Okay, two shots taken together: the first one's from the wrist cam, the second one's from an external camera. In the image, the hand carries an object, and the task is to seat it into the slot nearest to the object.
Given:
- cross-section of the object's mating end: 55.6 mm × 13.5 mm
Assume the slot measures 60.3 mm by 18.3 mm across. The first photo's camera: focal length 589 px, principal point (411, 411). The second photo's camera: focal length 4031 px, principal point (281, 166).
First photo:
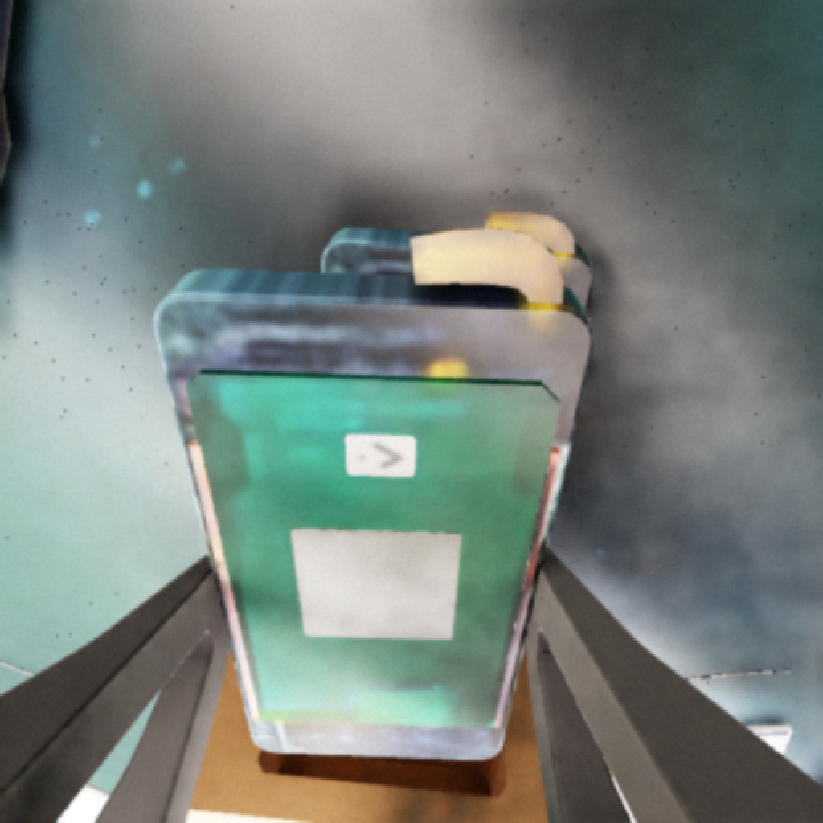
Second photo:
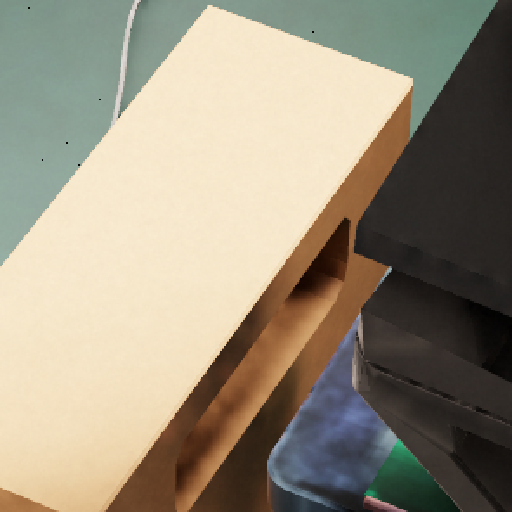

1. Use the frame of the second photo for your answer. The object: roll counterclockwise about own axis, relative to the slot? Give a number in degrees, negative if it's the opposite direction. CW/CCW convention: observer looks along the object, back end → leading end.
3
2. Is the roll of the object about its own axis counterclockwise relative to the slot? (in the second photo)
yes
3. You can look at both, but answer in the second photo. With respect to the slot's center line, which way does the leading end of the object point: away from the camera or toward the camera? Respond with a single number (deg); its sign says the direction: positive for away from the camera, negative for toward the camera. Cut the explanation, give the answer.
-1
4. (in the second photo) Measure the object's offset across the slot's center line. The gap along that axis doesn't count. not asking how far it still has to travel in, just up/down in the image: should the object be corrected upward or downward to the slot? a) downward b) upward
a
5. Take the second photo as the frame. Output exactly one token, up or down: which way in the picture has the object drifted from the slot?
up
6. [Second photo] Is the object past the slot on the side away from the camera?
No
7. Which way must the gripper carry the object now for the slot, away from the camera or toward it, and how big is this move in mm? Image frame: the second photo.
Away from the camera, 1.6 mm.
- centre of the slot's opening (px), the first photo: (384, 745)
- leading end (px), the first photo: (378, 733)
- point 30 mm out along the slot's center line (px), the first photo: (386, 677)
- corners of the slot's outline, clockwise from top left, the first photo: (275, 698), (503, 721), (507, 798), (254, 771)
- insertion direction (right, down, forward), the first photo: [-0.04, 0.82, 0.57]
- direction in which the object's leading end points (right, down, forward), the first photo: [-0.03, 0.83, 0.56]
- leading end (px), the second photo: (333, 373)
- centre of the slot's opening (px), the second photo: (264, 365)
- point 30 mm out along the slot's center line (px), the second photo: (434, 432)
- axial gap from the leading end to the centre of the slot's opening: 11.6 mm
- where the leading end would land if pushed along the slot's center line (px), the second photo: (268, 347)
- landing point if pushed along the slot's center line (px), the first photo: (378, 757)
